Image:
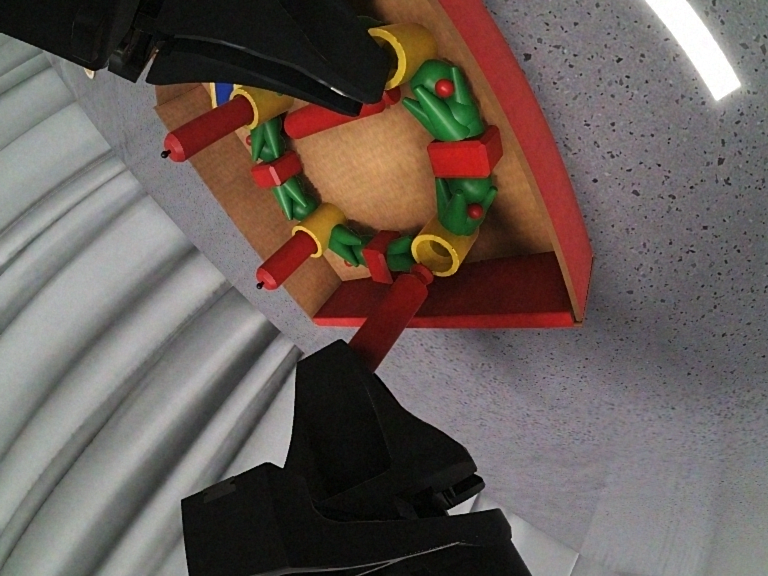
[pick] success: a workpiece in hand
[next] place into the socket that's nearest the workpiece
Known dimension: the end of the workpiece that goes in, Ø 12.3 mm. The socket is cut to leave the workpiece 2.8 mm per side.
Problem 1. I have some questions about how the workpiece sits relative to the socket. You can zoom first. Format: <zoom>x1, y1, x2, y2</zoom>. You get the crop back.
<zoom>340, 210, 490, 360</zoom>
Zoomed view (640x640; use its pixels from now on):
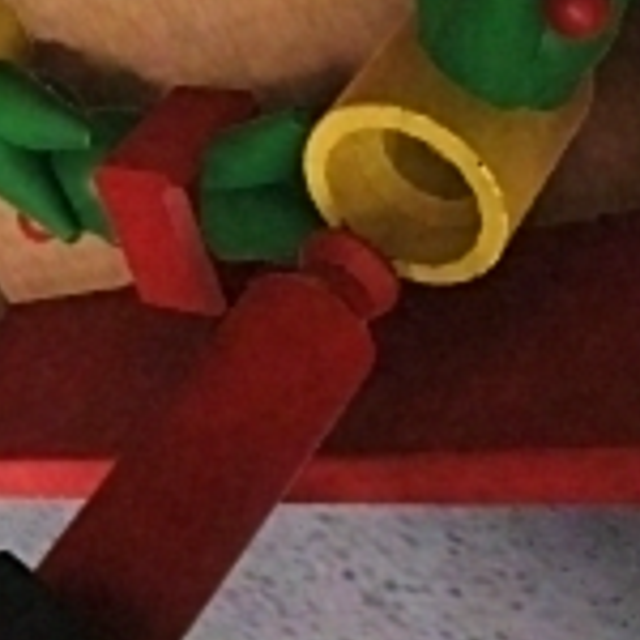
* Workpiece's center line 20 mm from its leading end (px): (263, 393)
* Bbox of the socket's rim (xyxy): [325, 126, 481, 265]
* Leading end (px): (357, 262)
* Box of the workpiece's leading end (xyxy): [310, 222, 404, 300]
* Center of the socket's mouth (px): (402, 198)
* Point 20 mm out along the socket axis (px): (313, 321)
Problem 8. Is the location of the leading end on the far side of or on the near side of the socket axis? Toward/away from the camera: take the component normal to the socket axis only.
Far side
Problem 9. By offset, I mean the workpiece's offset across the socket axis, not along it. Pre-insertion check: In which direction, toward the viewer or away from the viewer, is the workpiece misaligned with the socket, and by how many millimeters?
Away from the viewer, 11.7 mm
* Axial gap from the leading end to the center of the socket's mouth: 1.2 mm
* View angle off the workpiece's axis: 58 deg
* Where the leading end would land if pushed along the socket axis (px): (361, 255)
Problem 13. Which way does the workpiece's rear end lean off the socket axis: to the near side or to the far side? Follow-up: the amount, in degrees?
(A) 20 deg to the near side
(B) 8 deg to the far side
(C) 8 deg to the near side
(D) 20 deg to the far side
B
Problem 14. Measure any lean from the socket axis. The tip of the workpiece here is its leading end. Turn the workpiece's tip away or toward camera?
away
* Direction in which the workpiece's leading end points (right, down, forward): [0.55, -0.71, 0.43]
